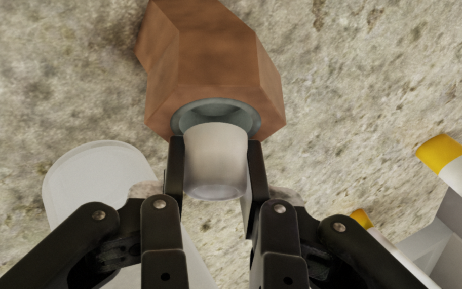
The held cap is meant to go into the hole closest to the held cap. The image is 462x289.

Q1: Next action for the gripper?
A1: Tilt the held cap's back end 5 degrees toward the camera, pivoting on its leading end. Shift the held cap 5 mm toward the camera. Then slide it straight in.
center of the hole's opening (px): (215, 124)
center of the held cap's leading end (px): (215, 137)
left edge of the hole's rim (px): (178, 125)
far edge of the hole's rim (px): (216, 143)
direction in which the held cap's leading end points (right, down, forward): [0.00, -0.91, 0.41]
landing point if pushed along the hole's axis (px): (215, 131)
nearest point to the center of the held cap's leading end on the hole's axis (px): (215, 130)
